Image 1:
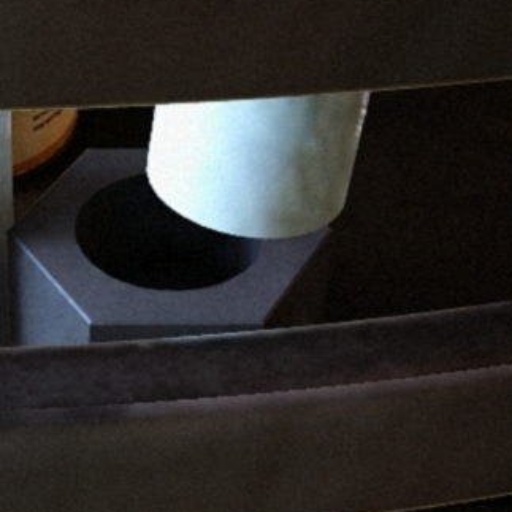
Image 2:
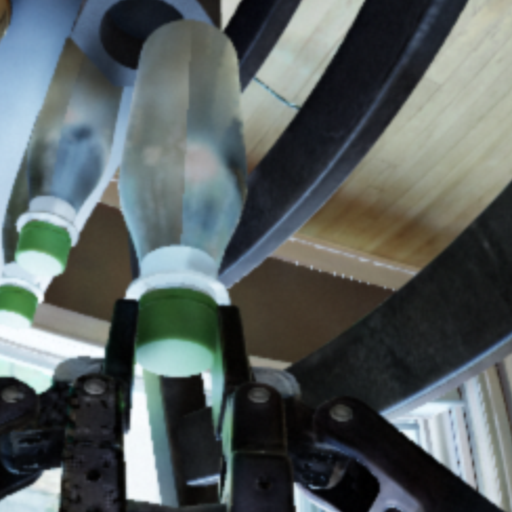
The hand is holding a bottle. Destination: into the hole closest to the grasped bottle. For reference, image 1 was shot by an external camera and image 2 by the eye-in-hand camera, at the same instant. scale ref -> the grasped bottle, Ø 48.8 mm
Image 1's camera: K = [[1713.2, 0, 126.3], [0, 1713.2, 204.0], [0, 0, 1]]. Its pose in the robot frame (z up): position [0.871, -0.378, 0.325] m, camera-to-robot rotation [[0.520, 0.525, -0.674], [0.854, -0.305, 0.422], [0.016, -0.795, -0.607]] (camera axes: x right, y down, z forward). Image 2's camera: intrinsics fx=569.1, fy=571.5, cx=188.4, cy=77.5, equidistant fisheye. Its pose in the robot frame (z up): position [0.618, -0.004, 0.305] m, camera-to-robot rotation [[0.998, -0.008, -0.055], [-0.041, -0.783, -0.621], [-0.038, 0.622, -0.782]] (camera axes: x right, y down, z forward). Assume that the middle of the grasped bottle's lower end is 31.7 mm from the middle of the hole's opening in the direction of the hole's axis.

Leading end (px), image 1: (246, 178)
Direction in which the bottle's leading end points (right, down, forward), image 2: [0.02, -0.53, 0.85]
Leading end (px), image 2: (188, 63)
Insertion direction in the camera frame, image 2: [0.04, -0.62, 0.78]
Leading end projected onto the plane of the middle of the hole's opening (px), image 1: (239, 278)
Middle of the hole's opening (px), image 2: (144, 35)
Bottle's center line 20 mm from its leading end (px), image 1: (259, 108)
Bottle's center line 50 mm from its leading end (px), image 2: (185, 123)
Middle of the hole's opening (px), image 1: (170, 229)
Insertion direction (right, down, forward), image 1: [-0.02, 0.79, 0.61]
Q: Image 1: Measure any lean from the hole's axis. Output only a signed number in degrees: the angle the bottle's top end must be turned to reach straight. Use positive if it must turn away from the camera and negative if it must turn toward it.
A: -3
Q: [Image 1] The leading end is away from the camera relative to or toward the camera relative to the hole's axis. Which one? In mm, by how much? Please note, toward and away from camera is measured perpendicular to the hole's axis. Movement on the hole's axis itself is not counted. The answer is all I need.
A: Toward, 18.8 mm
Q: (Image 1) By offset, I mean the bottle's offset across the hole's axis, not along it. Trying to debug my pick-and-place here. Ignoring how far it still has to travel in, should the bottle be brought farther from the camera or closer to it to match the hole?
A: Farther
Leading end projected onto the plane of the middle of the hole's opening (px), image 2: (190, 28)
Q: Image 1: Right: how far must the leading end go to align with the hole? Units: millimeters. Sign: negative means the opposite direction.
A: -18.5
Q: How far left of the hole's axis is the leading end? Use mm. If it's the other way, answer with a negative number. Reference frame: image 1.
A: -18.5
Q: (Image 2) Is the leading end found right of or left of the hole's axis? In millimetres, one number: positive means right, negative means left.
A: +25.0
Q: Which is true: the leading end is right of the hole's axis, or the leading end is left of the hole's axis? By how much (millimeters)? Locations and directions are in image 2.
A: Right, 25.0 mm
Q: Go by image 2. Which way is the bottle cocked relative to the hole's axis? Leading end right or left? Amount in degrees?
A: 0°
